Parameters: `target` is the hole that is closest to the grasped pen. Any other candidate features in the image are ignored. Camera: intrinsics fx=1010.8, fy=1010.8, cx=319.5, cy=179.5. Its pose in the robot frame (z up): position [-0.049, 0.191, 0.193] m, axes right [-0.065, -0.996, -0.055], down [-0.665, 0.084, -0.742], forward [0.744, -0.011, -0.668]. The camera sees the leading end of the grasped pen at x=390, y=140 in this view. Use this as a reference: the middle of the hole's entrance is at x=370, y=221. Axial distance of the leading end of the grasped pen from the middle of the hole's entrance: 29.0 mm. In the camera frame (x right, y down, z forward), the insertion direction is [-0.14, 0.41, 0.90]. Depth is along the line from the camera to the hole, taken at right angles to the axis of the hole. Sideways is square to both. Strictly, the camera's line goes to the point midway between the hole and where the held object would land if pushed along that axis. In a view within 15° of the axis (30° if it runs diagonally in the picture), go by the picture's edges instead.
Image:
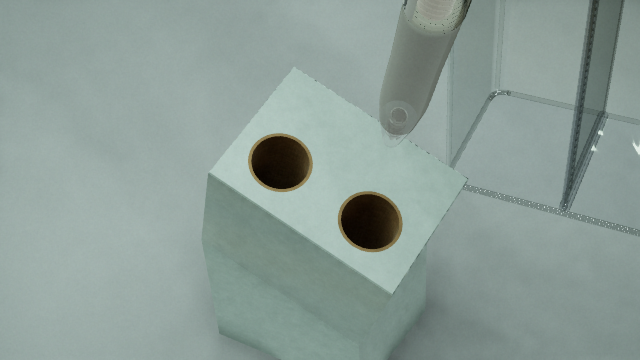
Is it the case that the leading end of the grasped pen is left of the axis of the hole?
Yes

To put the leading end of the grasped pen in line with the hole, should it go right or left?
Right

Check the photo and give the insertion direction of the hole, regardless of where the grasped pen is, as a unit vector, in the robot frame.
[0.41, 0.17, -0.90]

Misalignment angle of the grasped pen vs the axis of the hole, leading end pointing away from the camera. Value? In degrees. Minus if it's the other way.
+5

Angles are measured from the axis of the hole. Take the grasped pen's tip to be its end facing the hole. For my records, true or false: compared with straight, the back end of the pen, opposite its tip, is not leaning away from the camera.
True

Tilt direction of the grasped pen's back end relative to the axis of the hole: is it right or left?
Left

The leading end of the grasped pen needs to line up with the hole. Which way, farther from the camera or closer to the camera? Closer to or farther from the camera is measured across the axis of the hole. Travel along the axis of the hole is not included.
Closer

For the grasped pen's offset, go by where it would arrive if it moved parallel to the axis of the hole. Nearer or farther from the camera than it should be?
farther

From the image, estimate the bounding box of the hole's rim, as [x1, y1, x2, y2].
[341, 194, 399, 249]

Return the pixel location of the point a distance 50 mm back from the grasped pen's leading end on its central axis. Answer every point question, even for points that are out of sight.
x=428, y=26

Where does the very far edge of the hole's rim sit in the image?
x=381, y=197

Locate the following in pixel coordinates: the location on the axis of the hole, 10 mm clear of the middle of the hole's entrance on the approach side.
x=378, y=205

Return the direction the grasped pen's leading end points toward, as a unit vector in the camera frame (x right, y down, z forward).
[-0.06, 0.35, 0.93]

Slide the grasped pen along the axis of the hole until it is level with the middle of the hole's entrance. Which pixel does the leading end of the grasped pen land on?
x=366, y=194
